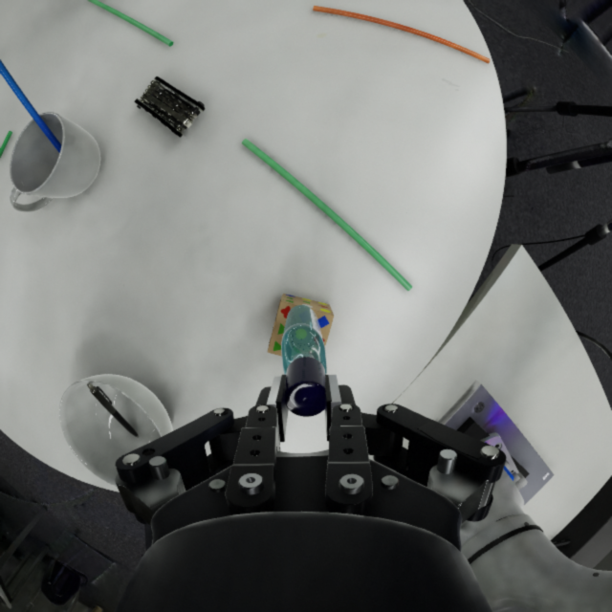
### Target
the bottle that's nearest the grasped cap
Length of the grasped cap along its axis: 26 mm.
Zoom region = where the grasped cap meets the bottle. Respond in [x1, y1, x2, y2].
[240, 310, 350, 420]
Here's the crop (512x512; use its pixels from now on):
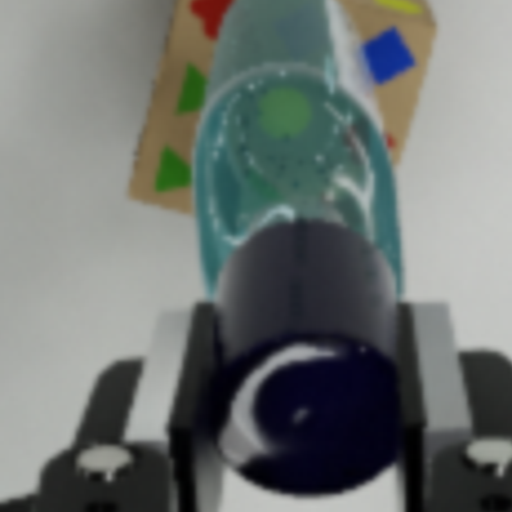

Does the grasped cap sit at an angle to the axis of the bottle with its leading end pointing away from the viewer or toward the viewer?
toward

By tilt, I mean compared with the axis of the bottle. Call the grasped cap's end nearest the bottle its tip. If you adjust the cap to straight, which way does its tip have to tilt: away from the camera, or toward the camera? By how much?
Away from the camera, 9 degrees

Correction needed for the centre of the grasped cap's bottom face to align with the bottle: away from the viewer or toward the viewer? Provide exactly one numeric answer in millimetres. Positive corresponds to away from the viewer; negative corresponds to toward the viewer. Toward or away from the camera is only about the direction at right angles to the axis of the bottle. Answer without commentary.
4.9

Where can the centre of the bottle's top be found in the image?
(295, 243)

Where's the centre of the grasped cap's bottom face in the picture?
(305, 295)

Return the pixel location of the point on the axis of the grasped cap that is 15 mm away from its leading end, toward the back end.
(308, 363)

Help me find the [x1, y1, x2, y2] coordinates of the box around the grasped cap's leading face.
[216, 217, 395, 368]

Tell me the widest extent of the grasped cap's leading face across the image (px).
180

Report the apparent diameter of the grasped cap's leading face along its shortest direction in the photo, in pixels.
151

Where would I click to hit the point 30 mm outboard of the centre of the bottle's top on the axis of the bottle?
(298, 326)

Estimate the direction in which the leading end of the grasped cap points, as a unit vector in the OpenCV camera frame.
[-0.02, -0.34, 0.94]

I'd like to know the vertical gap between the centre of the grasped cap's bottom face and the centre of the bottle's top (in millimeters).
31.6

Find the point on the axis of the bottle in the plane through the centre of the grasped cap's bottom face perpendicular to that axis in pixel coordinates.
(298, 331)

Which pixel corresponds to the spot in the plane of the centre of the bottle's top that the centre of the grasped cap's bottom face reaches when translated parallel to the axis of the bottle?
(301, 211)

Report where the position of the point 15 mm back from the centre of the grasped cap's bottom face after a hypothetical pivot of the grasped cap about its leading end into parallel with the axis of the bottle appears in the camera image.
(308, 345)
